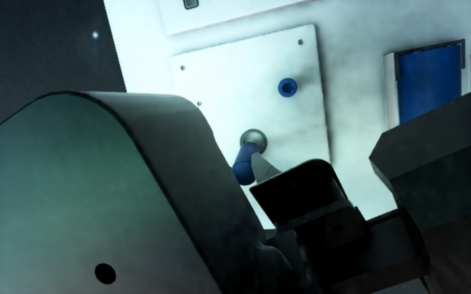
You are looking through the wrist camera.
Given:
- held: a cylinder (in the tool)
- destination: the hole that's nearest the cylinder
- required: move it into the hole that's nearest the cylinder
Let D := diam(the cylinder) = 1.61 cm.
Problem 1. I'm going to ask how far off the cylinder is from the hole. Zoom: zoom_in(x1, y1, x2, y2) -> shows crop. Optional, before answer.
zoom_in(190, 130, 290, 230)
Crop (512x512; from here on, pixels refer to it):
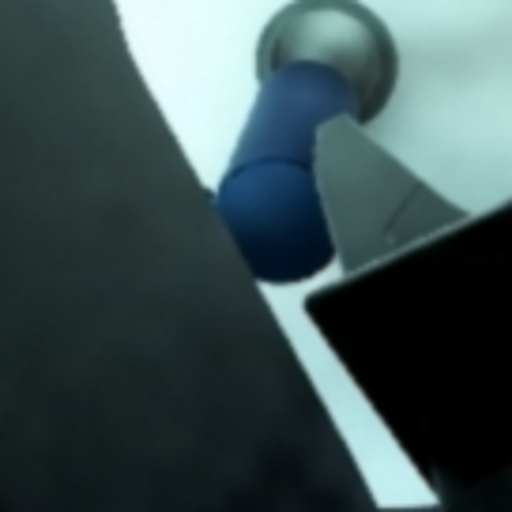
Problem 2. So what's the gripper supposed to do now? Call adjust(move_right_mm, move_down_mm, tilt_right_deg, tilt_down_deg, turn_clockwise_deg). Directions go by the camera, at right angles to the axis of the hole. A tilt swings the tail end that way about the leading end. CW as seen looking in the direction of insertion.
adjust(2.4, -6.6, -4, -2, 0)
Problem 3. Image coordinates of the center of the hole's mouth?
[325, 64]
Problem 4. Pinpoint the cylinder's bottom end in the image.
[306, 110]
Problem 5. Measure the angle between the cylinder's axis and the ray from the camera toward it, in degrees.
16
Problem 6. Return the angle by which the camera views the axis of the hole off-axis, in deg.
14
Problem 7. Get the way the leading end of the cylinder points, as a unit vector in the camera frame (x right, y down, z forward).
[0.12, -0.26, 0.96]
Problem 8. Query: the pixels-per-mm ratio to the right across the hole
6.4
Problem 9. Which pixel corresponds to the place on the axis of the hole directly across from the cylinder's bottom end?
[323, 68]
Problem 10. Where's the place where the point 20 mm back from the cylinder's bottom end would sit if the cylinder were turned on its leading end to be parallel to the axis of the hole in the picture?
[287, 145]
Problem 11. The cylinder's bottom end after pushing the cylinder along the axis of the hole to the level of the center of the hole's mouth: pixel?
[309, 105]
